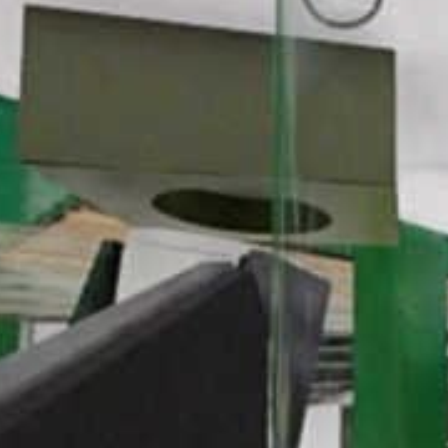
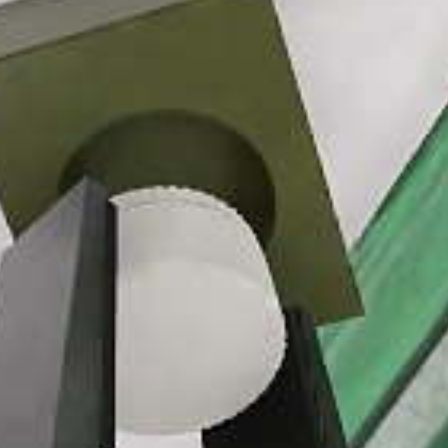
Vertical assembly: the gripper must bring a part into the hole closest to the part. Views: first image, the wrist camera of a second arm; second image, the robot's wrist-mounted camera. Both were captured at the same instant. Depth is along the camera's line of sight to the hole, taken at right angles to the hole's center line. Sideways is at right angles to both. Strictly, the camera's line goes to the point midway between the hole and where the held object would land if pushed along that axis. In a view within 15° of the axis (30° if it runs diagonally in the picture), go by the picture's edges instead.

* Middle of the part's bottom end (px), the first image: [220, 248]
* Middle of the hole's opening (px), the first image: [247, 214]
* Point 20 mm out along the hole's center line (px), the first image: [246, 288]
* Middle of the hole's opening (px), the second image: [165, 209]
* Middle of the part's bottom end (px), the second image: [156, 272]
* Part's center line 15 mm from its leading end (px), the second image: [167, 339]
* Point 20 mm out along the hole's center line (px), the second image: [169, 277]
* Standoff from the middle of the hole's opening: 10.3 mm
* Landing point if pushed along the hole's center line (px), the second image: [154, 238]
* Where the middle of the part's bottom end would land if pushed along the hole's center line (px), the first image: [221, 209]
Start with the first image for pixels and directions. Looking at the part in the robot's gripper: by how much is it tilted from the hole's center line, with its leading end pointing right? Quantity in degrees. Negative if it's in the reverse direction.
7
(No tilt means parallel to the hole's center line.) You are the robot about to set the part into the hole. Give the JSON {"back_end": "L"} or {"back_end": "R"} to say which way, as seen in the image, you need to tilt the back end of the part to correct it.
{"back_end": "R"}
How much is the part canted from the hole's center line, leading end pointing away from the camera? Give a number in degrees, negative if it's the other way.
-5
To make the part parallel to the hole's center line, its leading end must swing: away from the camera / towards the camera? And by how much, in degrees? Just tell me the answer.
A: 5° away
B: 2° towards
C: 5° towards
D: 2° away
A
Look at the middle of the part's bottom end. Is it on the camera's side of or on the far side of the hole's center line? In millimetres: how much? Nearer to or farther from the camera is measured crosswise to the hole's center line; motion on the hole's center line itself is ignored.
Camera's side, 2.3 mm
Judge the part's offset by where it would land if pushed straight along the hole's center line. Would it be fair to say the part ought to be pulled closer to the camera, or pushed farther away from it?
pushed
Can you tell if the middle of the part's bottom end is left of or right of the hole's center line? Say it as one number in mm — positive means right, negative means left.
-6.1
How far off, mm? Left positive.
6.1 mm
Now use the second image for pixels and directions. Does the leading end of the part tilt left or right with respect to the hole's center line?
Left
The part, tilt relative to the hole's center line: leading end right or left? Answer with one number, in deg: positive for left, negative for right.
5
